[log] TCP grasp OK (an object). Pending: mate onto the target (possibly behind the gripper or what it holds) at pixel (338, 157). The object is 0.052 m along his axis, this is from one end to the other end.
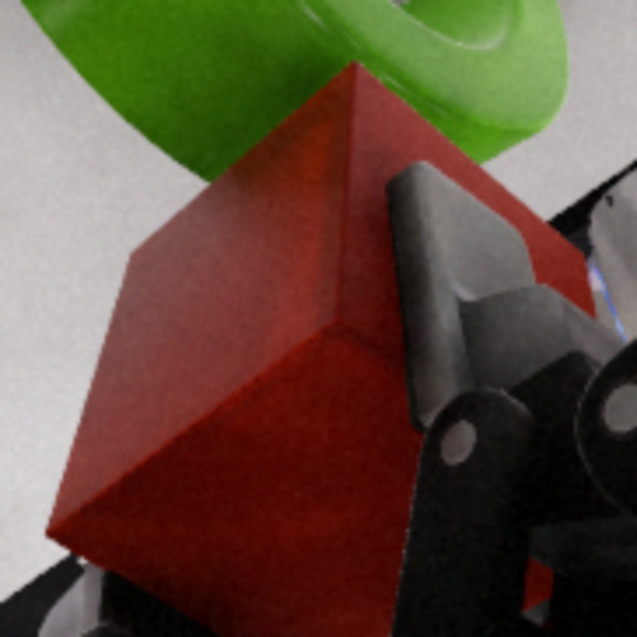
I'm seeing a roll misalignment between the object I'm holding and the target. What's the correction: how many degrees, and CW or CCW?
4° CW
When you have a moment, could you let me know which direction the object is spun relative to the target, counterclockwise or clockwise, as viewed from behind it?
Counterclockwise
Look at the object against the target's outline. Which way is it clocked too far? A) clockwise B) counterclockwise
B
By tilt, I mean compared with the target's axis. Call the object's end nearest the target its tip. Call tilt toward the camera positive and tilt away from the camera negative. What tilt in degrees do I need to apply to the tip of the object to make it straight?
+21°
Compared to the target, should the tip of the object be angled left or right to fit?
Left.
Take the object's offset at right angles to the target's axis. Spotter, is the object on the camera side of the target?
Yes
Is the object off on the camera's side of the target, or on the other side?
the camera's side
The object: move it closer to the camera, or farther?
Farther
